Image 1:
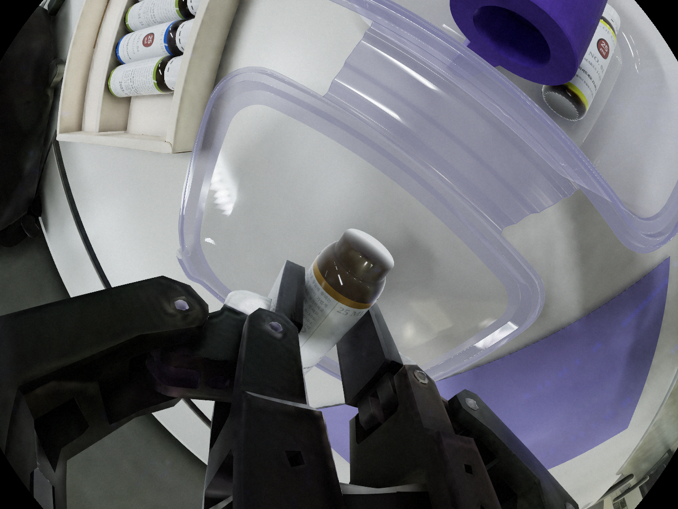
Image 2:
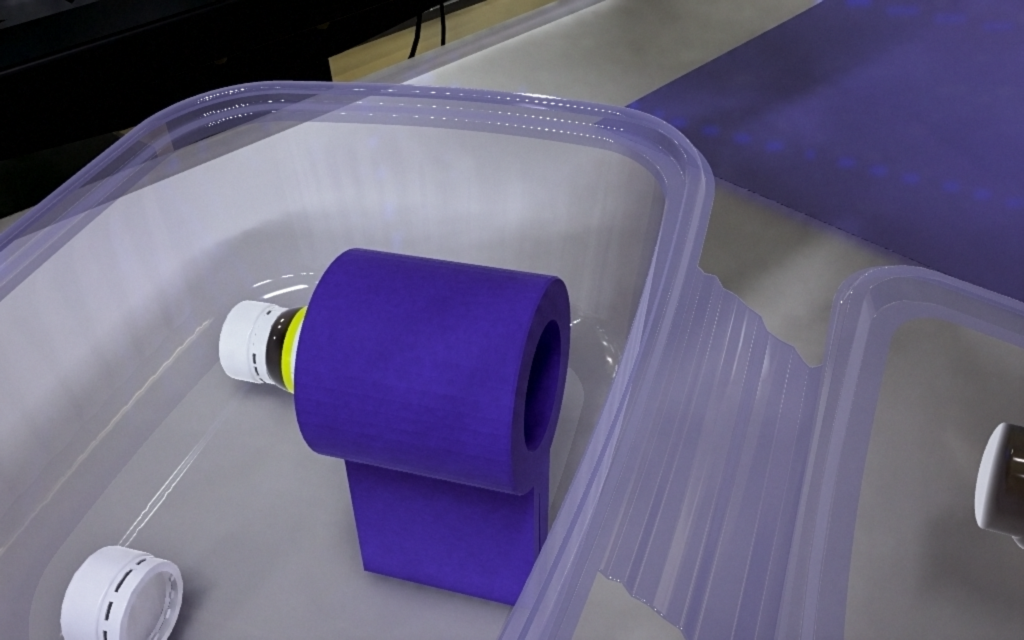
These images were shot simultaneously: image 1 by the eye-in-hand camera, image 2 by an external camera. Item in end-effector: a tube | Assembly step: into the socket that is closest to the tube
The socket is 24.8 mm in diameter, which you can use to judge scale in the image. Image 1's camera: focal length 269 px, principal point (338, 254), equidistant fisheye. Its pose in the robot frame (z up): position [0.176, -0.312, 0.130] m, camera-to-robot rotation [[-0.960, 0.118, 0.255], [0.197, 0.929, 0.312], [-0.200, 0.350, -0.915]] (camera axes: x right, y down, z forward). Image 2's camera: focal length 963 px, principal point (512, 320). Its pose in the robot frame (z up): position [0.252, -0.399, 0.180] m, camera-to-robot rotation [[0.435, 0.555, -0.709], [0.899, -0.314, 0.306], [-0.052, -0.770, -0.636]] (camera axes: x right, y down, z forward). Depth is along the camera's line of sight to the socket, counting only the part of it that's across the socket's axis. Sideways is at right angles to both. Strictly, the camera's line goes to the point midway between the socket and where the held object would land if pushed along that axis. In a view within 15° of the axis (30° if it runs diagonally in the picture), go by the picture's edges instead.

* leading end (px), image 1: (370, 248)
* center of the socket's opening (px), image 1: (511, 38)
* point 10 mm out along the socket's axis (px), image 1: (497, 60)
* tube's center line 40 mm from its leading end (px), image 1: (310, 325)
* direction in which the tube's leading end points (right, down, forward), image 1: [0.51, -0.72, -0.48]
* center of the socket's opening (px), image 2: (543, 385)
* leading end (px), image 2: (993, 475)
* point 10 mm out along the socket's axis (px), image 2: (596, 395)
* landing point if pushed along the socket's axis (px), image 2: (544, 396)
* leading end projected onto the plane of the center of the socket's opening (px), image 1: (509, 43)

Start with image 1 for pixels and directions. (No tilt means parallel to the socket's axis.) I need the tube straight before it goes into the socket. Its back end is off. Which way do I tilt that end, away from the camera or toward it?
Toward the camera.

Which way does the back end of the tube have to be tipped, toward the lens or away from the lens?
Toward the lens

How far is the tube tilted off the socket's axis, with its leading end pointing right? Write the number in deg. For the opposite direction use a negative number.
+1

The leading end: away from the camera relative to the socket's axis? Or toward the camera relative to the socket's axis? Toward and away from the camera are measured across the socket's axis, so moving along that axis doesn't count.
away
